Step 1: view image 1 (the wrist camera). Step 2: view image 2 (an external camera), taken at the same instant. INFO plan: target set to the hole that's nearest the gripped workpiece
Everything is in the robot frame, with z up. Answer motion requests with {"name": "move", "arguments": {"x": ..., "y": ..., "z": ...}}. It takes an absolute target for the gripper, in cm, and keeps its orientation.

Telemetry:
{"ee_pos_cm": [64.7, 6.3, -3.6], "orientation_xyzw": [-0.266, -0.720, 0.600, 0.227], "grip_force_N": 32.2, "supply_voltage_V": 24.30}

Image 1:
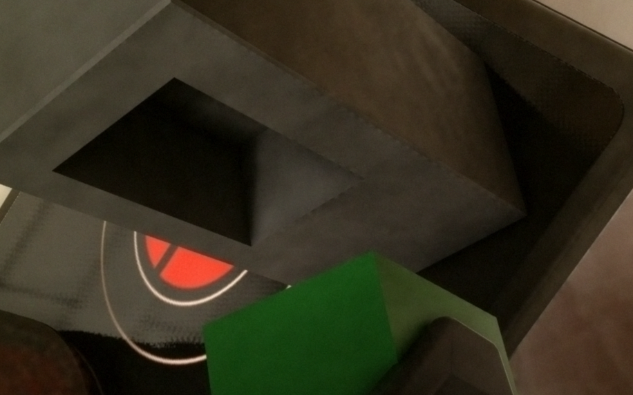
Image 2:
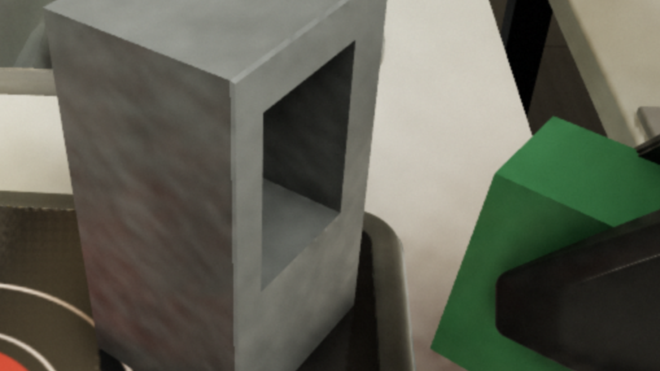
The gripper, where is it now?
[64.7, 6.3, -3.6]
